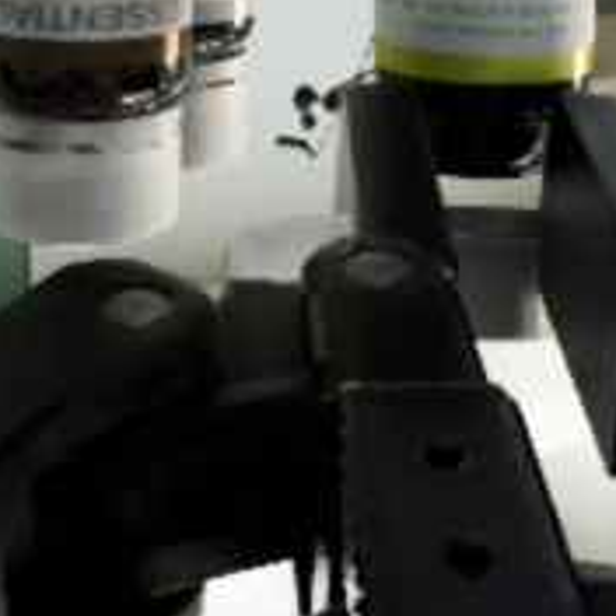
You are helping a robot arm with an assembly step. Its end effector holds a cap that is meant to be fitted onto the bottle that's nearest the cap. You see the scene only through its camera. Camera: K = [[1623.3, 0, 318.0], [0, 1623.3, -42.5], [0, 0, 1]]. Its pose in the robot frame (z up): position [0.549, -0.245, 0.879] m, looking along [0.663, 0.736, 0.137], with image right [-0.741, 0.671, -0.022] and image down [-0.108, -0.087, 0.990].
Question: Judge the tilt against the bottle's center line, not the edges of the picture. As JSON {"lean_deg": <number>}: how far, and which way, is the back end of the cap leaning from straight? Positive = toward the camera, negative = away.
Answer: {"lean_deg": 17}

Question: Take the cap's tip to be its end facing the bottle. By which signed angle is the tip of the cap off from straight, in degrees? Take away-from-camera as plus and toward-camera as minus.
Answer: +17°

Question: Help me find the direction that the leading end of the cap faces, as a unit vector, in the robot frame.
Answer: [0.19, 0.23, -0.96]

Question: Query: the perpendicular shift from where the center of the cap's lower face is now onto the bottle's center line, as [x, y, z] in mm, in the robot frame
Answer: [-1.2, 1.4, 0.0]

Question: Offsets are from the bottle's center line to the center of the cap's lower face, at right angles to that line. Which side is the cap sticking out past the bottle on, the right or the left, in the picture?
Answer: left

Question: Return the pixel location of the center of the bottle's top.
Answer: (478, 159)

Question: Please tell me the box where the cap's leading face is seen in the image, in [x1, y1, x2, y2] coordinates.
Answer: [363, 203, 558, 210]

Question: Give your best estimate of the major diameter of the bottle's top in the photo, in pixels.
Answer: 146 px

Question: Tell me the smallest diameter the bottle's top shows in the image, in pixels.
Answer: 37 px

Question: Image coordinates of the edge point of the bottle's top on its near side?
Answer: (477, 179)

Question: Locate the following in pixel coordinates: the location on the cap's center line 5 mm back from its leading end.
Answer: (459, 253)

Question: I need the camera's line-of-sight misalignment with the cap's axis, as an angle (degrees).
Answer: 89 deg

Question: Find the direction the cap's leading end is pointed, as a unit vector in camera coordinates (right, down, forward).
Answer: [0.04, -0.99, 0.16]

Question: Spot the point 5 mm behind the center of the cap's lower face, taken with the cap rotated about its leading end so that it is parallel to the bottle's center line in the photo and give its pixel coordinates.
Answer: (458, 250)

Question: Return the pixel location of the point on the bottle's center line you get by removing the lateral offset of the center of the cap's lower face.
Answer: (476, 206)
